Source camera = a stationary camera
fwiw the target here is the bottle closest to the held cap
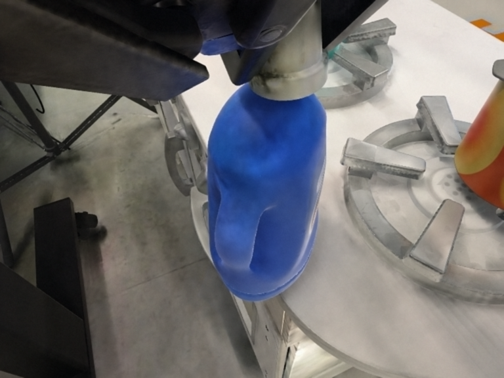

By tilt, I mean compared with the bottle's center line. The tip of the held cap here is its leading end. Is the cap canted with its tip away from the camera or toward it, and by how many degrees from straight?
Tip toward the camera, 2°
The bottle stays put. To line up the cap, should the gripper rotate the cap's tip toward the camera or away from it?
Rotate the tip 2° away from the camera.
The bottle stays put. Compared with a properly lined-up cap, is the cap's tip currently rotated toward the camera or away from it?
The tip is rotated 2° toward the camera.
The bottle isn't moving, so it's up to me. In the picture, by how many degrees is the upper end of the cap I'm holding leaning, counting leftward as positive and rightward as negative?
5°
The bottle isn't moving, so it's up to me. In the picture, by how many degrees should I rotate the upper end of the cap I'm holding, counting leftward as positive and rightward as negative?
-5°
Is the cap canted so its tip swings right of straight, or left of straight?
Right
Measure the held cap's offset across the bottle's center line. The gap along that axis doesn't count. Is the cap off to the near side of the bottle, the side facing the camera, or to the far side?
far
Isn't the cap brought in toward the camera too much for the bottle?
No
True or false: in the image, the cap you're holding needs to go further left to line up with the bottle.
True
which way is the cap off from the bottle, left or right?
right
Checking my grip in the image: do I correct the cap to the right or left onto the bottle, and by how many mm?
Left, 6 mm
